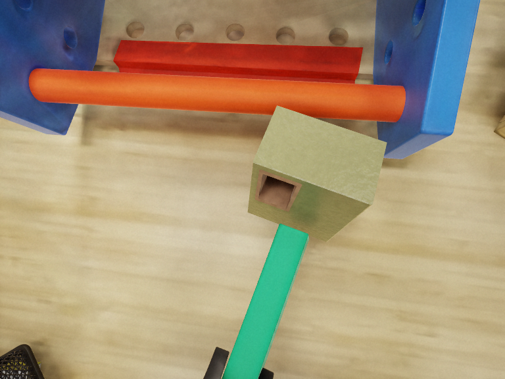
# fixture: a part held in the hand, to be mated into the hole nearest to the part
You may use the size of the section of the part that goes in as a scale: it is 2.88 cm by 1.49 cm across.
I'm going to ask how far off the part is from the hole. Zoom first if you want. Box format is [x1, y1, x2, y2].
[130, 89, 420, 379]
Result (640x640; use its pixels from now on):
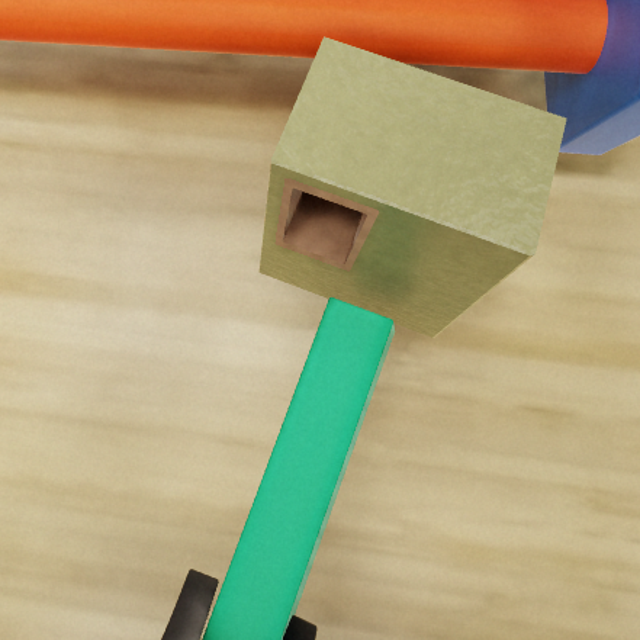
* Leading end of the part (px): (365, 314)
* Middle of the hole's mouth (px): (320, 229)
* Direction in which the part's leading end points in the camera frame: [0.36, -0.92, 0.15]
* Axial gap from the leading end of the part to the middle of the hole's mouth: 8 mm
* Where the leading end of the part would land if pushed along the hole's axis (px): (375, 283)
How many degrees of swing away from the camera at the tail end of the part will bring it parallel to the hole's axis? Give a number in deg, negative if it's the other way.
-14.0
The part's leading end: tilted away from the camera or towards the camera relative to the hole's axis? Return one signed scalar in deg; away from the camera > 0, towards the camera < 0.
-14.0
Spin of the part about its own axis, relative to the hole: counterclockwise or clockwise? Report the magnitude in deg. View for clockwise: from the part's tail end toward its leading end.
Counterclockwise, 9.6°
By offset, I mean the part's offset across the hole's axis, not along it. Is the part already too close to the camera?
No
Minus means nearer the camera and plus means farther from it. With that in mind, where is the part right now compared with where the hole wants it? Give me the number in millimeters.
+20 mm
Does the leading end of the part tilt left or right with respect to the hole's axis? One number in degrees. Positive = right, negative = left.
1.0
